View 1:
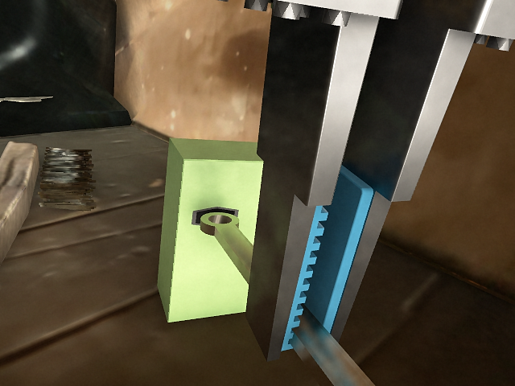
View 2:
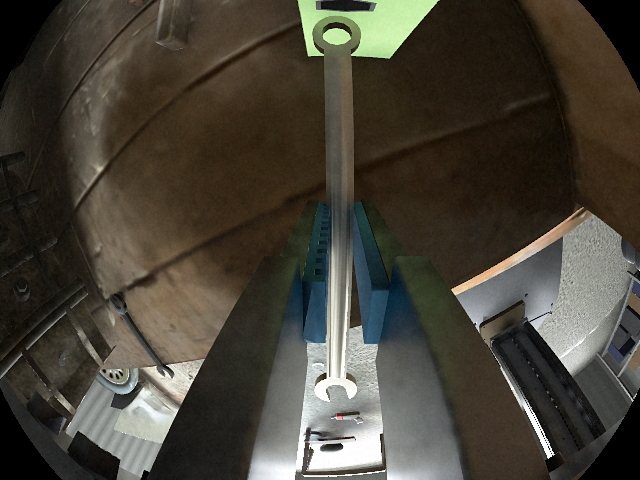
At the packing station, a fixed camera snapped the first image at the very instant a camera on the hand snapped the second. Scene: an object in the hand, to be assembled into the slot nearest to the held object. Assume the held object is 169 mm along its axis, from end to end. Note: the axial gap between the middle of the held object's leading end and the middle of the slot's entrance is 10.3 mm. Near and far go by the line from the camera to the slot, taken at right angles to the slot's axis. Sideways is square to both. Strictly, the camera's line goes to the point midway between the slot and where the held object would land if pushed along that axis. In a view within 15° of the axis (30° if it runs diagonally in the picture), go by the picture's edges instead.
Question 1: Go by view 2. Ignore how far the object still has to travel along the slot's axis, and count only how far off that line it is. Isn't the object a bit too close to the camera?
Yes
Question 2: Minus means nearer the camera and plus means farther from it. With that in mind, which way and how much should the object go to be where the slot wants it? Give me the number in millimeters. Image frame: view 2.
+5.9 mm
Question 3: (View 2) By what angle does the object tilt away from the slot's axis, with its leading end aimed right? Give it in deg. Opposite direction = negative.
0
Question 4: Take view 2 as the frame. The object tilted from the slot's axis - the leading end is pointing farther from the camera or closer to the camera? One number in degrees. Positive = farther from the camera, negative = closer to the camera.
6
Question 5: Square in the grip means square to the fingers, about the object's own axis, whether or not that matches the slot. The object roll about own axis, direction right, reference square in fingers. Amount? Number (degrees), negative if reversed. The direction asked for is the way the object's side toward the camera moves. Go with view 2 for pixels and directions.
1
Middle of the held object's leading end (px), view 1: (214, 216)
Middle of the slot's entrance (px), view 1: (215, 217)
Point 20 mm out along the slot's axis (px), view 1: (228, 237)
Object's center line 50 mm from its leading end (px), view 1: (256, 270)
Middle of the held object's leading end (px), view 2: (335, 18)
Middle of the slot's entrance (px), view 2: (345, 5)
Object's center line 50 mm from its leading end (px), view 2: (339, 145)
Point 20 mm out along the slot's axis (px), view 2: (348, 46)
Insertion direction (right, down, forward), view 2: [-0.03, -0.93, -0.37]
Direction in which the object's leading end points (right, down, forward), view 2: [-0.01, -0.96, -0.28]
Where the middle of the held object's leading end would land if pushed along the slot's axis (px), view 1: (207, 207)
